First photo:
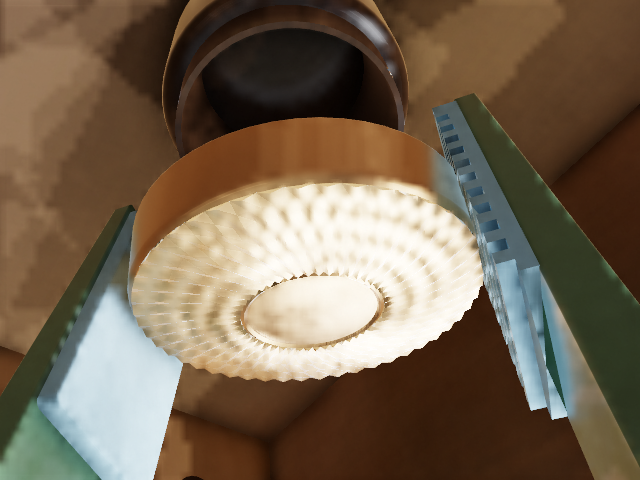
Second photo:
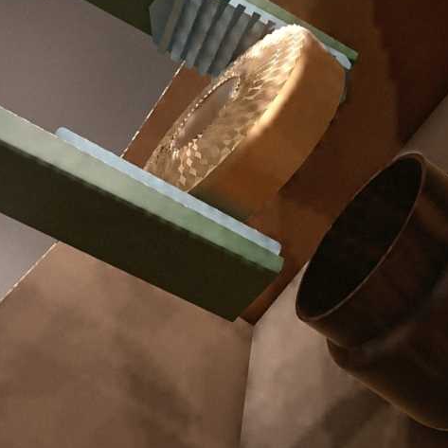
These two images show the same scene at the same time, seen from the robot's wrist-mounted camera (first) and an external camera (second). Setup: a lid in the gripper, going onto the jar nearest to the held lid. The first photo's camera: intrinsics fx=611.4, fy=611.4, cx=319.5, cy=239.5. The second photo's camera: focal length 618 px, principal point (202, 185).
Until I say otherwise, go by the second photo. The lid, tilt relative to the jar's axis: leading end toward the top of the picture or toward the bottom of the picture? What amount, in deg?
down, 7°
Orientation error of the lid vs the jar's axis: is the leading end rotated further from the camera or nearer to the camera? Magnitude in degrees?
further, 13°
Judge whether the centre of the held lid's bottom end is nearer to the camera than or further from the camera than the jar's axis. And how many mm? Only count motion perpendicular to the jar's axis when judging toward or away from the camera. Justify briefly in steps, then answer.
The second photo: leading end at (249, 153), jar at (355, 235)
The first photo: leading end at (304, 243), jar at (291, 136)
Let g be the gap along the axis, d the offset away from the second photo's camera, and s the offset downward in the second photo
s ≈ -1.5 mm
In the second photo it looks 29.1 mm out along the axis: 0.95 g + 0.3 d = 29.1
In the first photo it looks 17.6 mm out along the axis: 0.47 g - 0.78 d - 0.42 s = 17.6
Solving: g = 31.5 mm, d = -2.8 mm
Answer: nearer, 2.8 mm
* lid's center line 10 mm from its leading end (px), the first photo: (310, 293)
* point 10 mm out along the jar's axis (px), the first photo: (294, 161)
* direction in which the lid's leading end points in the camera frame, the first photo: [-0.11, -0.79, 0.61]
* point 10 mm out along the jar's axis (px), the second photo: (320, 211)
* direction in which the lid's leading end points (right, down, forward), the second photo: [0.73, 0.62, 0.29]
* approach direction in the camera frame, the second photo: [0.82, 0.57, 0.06]
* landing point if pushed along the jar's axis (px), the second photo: (363, 232)
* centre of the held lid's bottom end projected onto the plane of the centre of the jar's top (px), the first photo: (292, 151)
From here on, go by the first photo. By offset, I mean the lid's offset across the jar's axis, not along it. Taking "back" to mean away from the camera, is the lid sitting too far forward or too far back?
too far back
